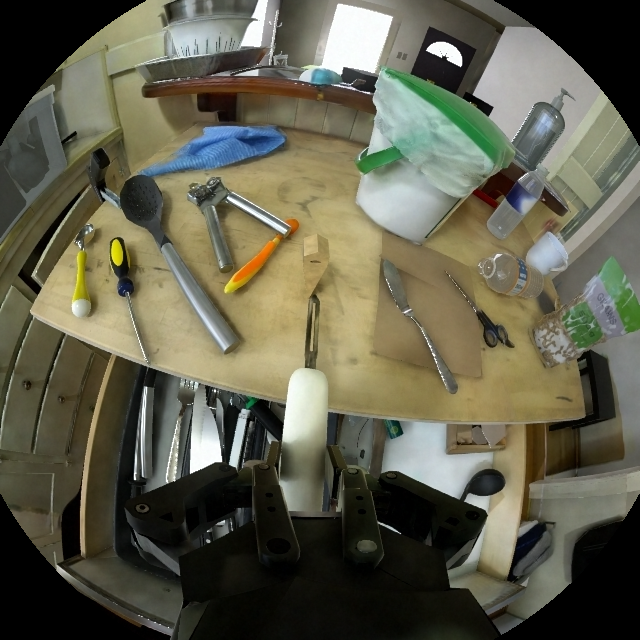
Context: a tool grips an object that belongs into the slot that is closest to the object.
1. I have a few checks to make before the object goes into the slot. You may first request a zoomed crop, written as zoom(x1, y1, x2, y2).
zoom(260, 220, 370, 330)
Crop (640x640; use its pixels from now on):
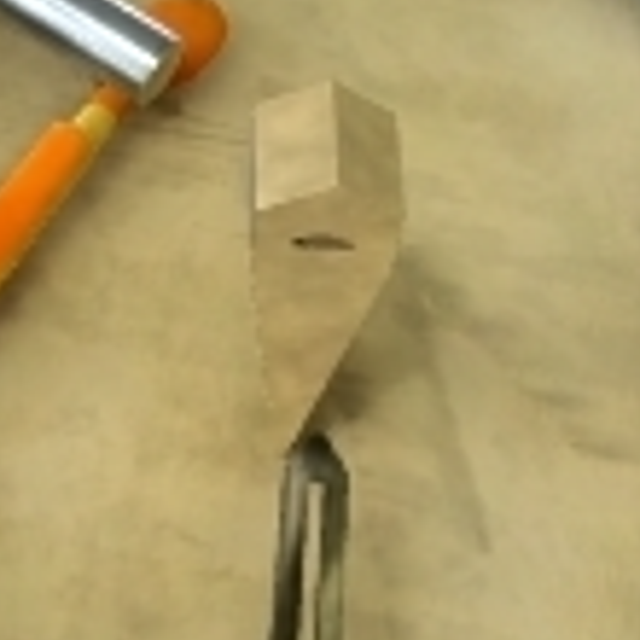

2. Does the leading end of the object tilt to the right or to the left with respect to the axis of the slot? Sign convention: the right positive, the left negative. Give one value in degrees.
+6

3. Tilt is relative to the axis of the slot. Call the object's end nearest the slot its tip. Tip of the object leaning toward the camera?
No

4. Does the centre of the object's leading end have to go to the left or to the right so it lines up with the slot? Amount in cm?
0.21 cm right

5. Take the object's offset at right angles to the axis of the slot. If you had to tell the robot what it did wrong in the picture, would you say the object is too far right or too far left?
I'd say it's too far left.

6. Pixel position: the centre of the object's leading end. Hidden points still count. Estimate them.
(320, 432)

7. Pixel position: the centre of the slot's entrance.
(325, 242)

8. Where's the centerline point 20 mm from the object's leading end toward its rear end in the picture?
(310, 544)

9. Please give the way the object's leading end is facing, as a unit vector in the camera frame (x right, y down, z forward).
[0.06, -0.85, 0.52]

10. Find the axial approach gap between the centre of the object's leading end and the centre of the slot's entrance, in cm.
3.34

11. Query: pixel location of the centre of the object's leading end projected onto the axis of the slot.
(333, 415)

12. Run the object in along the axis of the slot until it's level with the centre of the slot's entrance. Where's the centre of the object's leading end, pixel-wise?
(313, 260)

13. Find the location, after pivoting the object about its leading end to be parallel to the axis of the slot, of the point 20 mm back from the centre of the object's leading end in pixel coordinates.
(324, 550)

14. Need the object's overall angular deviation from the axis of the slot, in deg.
7
